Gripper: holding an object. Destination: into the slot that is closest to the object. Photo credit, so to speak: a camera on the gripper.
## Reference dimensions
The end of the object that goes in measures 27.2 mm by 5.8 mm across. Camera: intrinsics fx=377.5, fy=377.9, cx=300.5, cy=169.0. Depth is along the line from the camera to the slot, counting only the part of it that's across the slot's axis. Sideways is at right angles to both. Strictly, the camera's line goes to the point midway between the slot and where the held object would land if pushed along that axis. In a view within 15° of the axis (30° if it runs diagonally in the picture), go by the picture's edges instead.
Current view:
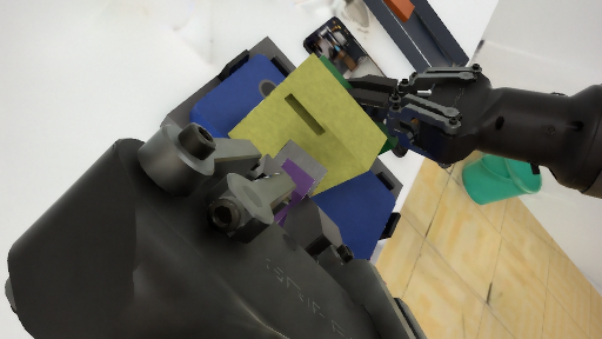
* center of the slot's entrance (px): [304, 115]
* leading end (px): [307, 156]
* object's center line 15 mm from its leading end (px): [294, 173]
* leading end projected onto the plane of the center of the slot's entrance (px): [318, 142]

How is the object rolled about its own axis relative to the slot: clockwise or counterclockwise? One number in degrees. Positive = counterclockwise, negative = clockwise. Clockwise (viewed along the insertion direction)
11.0

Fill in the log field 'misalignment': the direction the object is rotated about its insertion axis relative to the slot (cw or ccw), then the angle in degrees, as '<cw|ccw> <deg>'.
ccw 11.0

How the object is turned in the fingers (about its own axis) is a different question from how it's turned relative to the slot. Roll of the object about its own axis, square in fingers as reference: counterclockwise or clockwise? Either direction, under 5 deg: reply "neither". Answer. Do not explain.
counterclockwise

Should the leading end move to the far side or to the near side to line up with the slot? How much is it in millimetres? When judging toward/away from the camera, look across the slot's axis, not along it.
near side, 9.8 mm

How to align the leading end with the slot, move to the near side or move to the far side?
near side
